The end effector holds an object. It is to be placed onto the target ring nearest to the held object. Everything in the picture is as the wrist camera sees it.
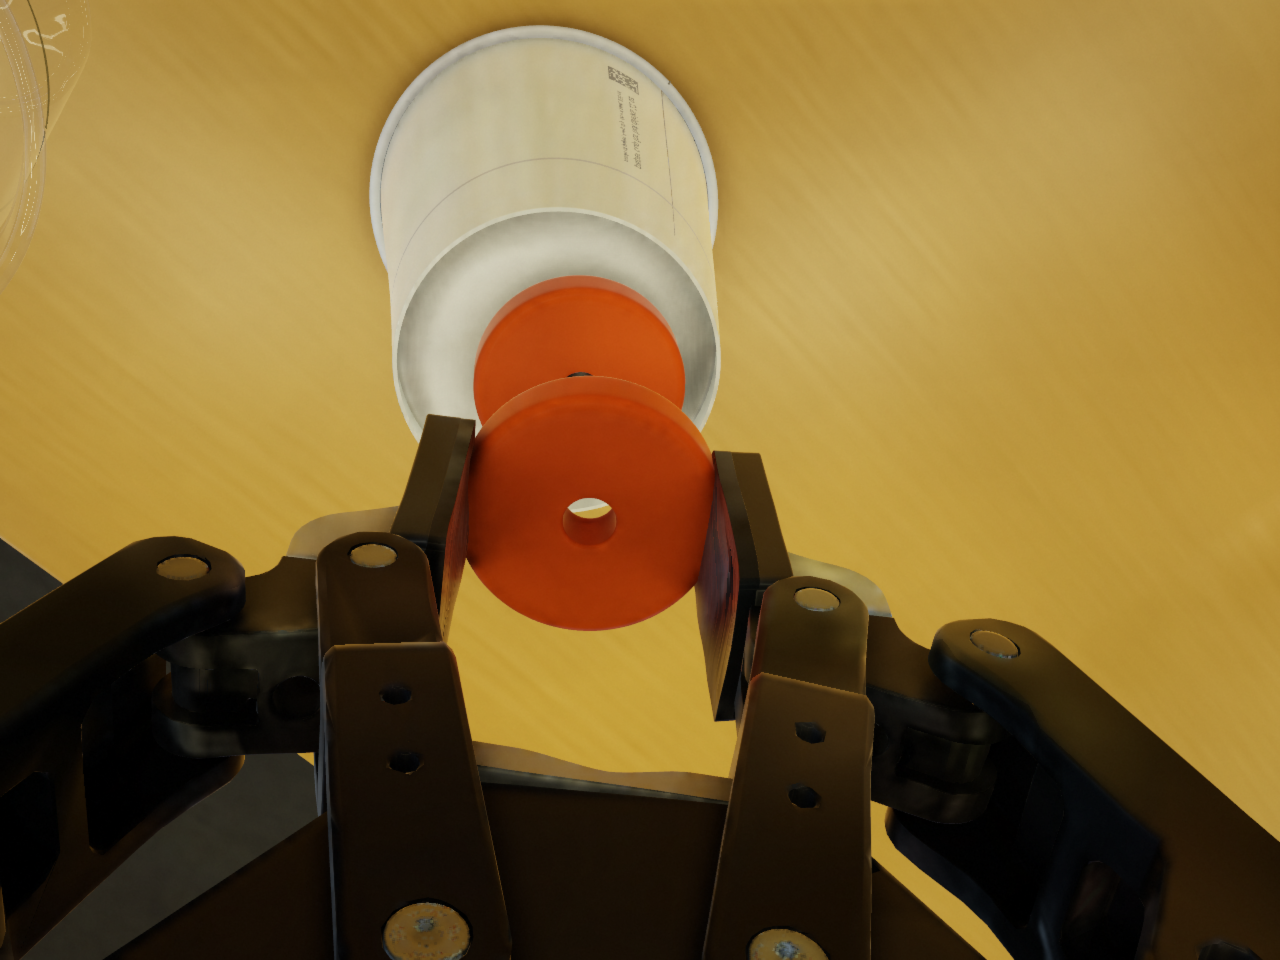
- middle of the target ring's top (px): [580, 392]
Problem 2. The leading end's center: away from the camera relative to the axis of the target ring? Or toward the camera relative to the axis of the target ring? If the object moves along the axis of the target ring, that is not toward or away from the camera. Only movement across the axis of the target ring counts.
toward
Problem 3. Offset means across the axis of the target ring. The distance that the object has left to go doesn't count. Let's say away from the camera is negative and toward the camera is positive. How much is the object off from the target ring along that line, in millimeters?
+2 mm
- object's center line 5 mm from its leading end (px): [589, 506]
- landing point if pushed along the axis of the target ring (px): [578, 382]
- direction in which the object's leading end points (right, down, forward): [-0.03, -0.45, 0.89]
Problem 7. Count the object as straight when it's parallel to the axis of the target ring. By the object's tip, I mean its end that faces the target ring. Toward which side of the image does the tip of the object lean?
Right
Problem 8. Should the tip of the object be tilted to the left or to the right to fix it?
The tip should be tilted to the left.
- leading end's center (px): [590, 491]
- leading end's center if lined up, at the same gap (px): [592, 502]
